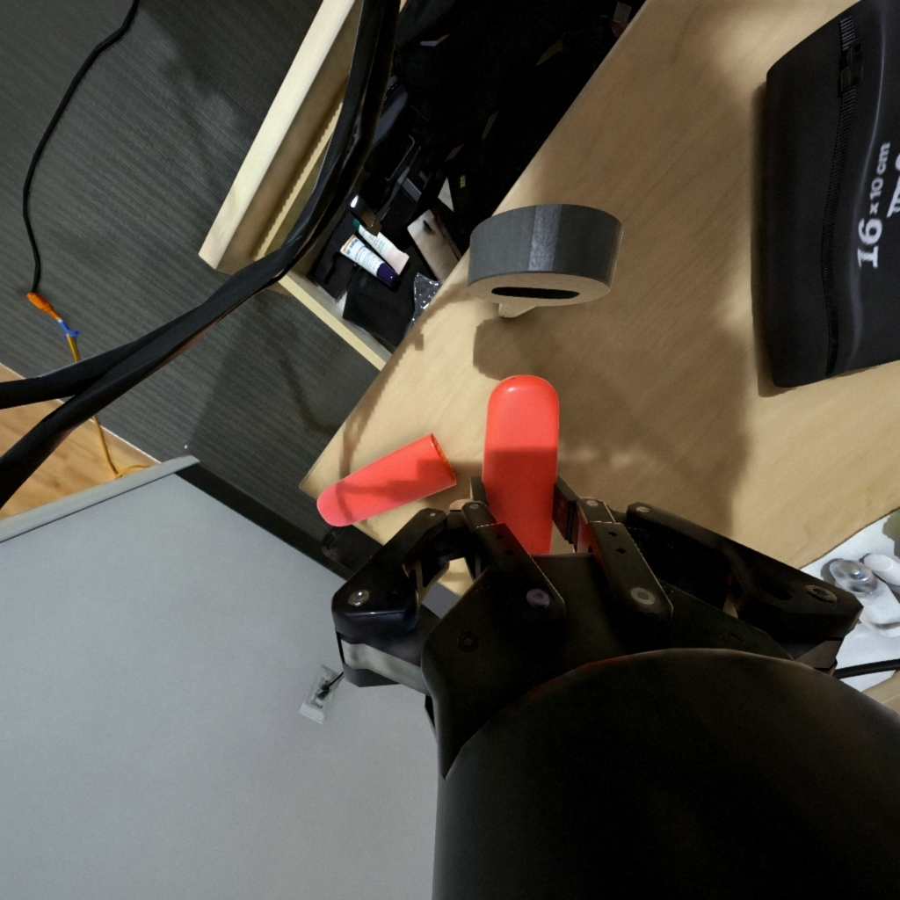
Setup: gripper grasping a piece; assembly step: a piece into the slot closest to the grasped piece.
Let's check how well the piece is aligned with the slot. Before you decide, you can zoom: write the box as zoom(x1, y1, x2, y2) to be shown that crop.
zoom(340, 220, 730, 610)
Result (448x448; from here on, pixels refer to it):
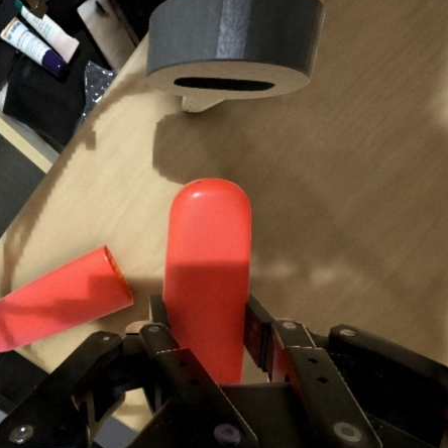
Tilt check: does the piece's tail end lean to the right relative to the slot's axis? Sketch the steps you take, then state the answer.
Leading end at (210, 178)
50 mm back along its center line: (204, 285)
If it were straight, that would be at (195, 284)
The difference has a component of 8.6 px to the right
At about 2.12 px/mm, that's 8.6 / 2.12 = 4.1 mm
Its tail end leans asin(4.1 / 50) = 5° that way, so its leading end points to the left
=> Yes
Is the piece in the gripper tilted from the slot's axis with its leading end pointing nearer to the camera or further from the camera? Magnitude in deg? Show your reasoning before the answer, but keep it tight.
If it were straight, the piece would be seen about 92° from end-on
It's seen about 92° from end-on
Its tail end leans 92 - 92 = 0°
=> 0°
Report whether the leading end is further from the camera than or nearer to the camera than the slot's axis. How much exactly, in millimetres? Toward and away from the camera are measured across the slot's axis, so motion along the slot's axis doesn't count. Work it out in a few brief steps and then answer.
Leading end at (210, 178), slot at (222, 84)
Gap along the axis ≈ 34.0 mm
Pushed straight in, it lands at (223, 91)
Its miss has a component of 7.3 px further from the camera
Scale that way ≈ 0.59 px/mm
Offset = 7.3 / 0.59 = 12.4 mm
=> Further, 12.4 mm
